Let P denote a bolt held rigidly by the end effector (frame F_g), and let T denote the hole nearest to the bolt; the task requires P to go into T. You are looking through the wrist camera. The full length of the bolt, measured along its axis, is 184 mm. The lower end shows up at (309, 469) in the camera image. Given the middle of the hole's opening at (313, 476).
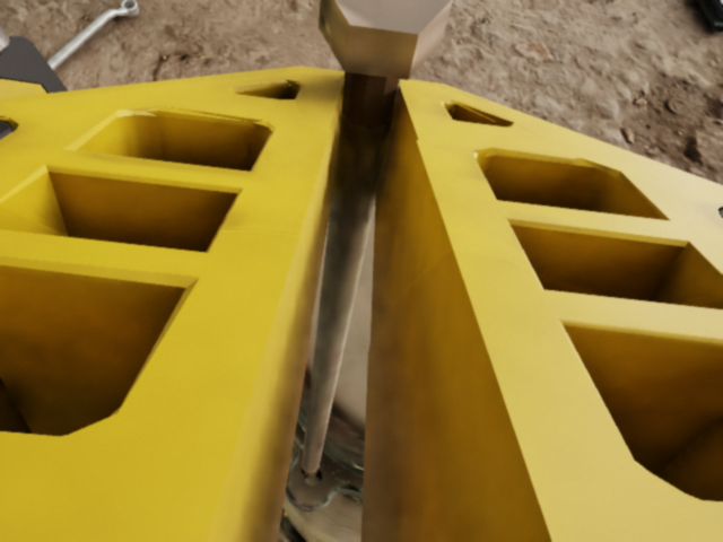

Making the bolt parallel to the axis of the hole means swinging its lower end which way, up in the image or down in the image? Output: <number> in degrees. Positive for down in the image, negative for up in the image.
2

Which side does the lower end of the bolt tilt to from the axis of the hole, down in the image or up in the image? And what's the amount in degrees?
Up, 2 deg

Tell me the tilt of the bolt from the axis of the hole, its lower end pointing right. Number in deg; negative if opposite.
-1

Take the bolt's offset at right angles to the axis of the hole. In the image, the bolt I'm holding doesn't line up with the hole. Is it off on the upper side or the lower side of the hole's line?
lower
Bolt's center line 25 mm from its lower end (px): (312, 451)
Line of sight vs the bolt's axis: 12 deg

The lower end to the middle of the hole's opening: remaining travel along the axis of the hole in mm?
Hard to tell when looking along the axis: about 6 to 32 mm. A look from the side would settle it.
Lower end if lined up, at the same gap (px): (314, 464)
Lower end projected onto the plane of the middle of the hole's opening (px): (308, 481)
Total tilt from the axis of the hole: 3 deg
